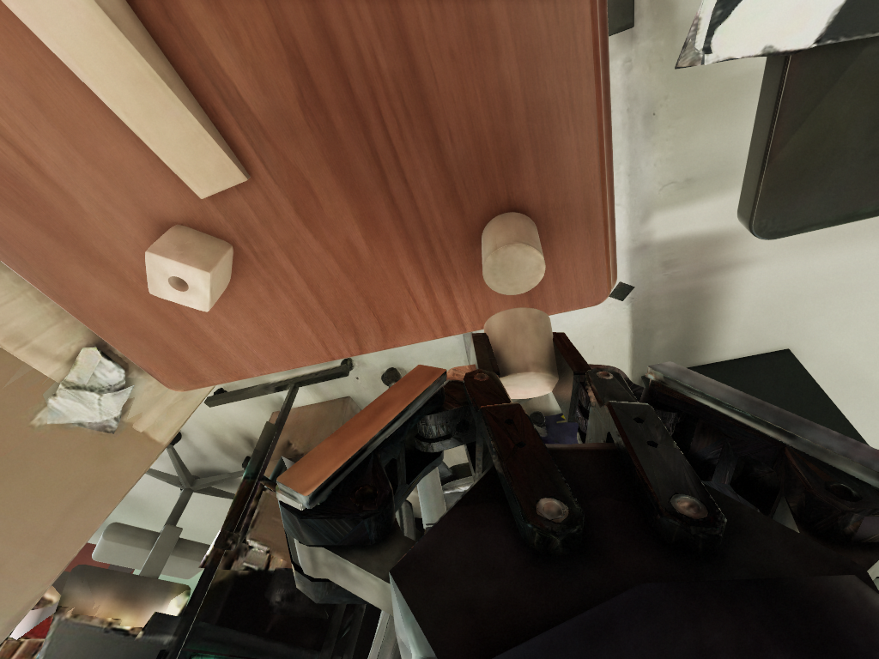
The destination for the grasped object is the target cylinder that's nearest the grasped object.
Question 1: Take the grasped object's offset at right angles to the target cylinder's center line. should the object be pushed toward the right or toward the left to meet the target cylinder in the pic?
toward the right
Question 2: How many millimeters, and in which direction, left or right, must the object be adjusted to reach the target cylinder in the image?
2.1 mm, right
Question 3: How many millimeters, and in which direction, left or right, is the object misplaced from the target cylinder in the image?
2.1 mm, left
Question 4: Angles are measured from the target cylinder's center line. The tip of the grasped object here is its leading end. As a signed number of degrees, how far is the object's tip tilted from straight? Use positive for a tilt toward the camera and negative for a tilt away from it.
+16.5°
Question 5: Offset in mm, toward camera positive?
-12.1 mm
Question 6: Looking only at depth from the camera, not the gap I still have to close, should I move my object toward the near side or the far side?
Toward the near side.
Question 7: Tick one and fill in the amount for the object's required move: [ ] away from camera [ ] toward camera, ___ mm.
Toward camera, 12.1 mm
